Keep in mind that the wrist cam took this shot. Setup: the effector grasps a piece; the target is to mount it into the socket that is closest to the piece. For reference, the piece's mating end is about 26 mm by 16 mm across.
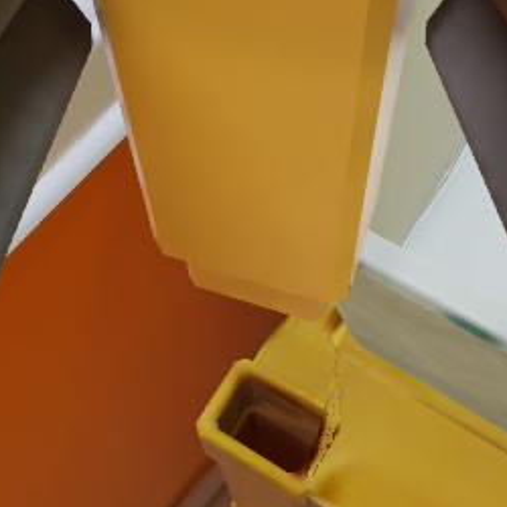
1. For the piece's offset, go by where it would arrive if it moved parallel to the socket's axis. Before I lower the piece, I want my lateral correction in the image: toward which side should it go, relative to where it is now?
The left.
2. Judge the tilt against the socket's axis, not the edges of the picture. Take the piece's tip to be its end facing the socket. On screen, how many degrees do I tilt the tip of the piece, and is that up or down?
1.5°, up
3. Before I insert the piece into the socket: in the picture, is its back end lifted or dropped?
Lifted
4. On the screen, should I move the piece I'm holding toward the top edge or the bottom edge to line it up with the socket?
bottom
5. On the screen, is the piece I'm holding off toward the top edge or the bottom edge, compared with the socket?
top
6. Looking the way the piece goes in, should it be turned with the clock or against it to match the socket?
With it
